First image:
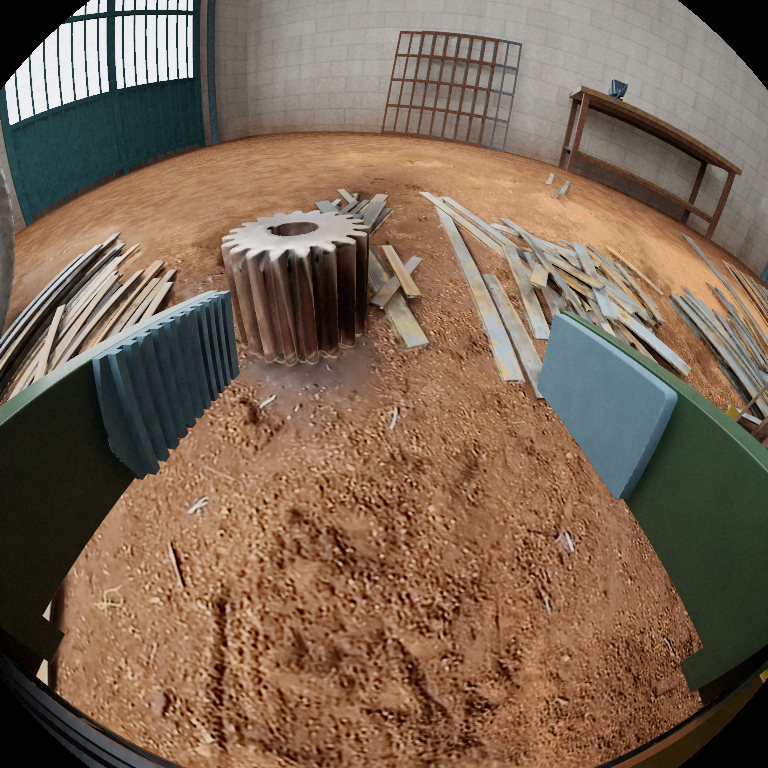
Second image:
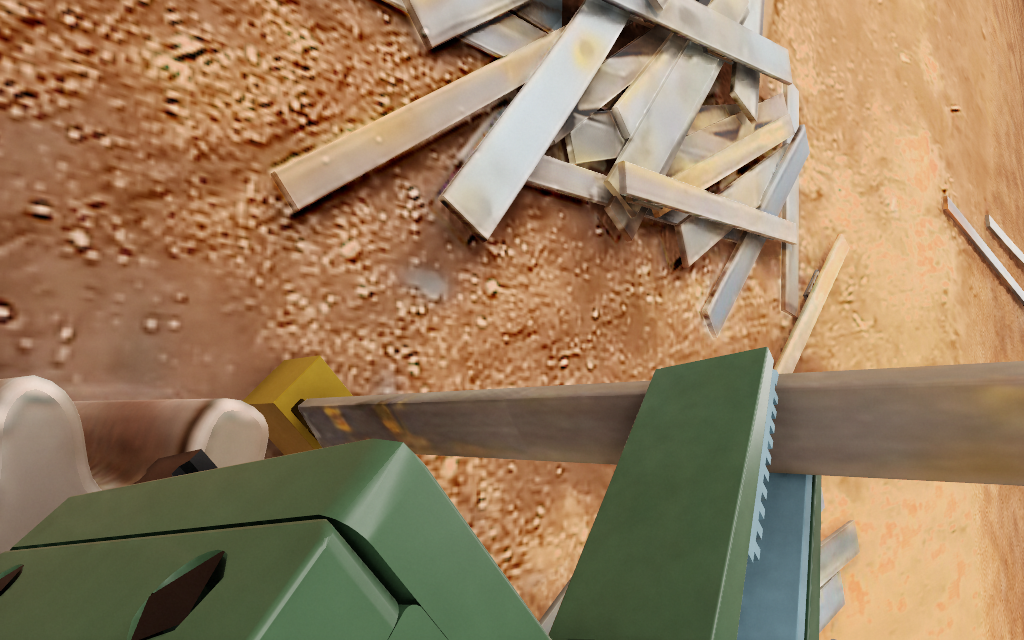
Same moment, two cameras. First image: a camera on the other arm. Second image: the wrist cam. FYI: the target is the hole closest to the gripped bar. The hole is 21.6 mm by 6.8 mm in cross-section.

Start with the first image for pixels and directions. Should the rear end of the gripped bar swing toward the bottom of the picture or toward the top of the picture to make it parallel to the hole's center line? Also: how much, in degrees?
up, 1 deg
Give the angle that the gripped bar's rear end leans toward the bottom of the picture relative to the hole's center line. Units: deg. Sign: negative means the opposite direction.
1
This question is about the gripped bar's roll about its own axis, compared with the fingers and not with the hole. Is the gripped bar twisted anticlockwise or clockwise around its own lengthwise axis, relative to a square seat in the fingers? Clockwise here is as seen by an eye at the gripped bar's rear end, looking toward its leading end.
clockwise
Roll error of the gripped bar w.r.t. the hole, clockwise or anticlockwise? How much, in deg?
clockwise, 10 deg
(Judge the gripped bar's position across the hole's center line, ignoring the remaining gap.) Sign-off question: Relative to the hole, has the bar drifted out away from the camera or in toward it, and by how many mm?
Out away from the camera, 1 mm
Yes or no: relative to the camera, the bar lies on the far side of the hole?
Yes
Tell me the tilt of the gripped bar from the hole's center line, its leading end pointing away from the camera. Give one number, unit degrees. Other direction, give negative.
1
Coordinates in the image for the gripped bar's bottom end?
(735, 419)
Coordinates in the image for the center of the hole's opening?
(735, 420)
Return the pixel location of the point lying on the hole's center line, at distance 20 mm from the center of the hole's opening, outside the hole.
(742, 413)
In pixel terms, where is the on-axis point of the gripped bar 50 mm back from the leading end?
(753, 401)
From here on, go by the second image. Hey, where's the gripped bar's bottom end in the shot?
(316, 424)
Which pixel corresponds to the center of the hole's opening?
(313, 423)
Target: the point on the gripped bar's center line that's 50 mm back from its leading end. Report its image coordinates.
(390, 424)
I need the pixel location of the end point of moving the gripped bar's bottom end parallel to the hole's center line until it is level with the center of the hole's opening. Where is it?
(314, 424)
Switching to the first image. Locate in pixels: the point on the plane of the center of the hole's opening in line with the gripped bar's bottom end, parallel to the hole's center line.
(735, 420)
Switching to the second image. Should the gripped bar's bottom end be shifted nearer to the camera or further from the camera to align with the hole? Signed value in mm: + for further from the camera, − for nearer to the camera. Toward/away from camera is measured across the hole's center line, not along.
-1
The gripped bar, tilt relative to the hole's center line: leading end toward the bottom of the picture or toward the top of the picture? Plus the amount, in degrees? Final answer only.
0 deg
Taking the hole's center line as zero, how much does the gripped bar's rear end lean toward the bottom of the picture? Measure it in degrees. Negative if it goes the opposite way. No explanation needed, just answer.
0
